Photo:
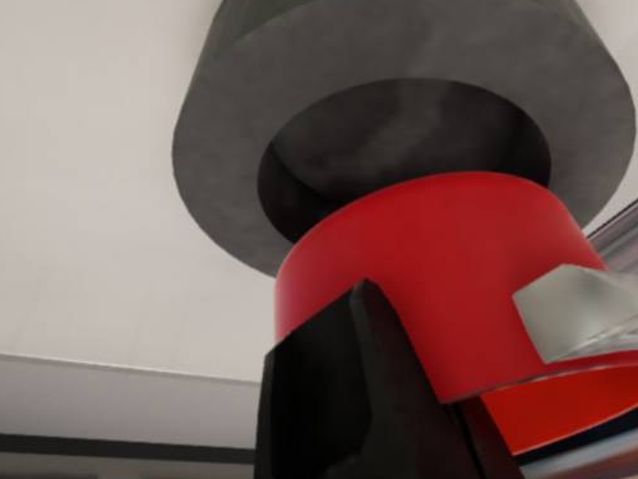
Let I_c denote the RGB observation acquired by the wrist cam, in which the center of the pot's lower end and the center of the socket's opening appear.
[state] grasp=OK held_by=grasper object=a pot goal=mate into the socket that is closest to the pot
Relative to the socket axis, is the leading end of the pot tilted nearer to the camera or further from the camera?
nearer
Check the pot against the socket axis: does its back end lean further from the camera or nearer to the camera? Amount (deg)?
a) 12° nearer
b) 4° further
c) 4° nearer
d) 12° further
b
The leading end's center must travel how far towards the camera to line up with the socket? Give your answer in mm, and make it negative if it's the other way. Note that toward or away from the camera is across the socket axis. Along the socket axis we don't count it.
+5.9
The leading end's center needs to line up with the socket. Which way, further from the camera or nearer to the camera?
nearer
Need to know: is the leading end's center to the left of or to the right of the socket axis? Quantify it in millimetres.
right, 2.4 mm
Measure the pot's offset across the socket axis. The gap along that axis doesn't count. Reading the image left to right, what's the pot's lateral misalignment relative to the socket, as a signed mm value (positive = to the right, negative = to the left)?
+2.4 mm
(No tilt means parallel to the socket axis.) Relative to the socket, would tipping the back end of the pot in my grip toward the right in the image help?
No
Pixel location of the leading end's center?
(418, 255)
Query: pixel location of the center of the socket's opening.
(403, 194)
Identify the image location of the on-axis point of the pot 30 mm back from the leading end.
(453, 364)
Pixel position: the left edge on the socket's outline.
(262, 210)
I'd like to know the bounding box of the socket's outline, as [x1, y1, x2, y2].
[257, 77, 551, 269]
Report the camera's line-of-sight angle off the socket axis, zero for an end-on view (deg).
51°
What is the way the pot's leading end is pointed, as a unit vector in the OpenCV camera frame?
[-0.21, -0.75, 0.62]
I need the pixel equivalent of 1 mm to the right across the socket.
3.4
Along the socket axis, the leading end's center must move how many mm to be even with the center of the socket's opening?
17.5 mm
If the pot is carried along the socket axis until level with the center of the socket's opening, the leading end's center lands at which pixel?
(412, 206)
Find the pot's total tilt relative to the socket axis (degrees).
10°
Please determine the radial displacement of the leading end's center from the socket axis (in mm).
6.3 mm
